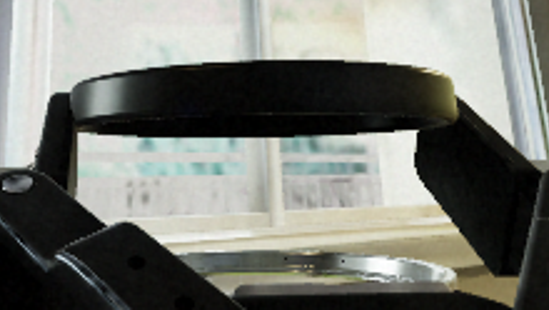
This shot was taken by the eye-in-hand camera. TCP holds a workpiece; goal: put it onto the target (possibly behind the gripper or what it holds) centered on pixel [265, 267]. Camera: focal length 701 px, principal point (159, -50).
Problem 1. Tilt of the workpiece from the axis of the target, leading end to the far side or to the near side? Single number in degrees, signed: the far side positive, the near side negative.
0
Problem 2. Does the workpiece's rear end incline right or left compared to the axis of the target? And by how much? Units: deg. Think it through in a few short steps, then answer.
Leading end at (257, 129)
10 mm back along its center line: (255, 82)
If it were straight, that would be at (255, 82)
The difference has a component of 0.1 px right
At about 4.53 px/mm, that's 0.1 / 4.53 = 0.0 mm
Its rear end leans asin(0.0 / 10) = 0° that way
Answer: 0°
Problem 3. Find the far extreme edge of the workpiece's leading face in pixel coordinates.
(258, 138)
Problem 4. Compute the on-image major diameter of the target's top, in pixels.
372 px
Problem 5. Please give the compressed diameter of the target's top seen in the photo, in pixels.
46 px
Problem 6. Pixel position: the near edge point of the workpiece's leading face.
(256, 114)
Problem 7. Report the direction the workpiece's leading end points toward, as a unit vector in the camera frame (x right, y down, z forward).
[0.01, 0.95, -0.31]
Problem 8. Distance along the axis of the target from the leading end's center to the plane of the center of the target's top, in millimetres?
28.2 mm
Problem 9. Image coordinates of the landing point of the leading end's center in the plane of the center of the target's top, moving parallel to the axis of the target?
(264, 270)
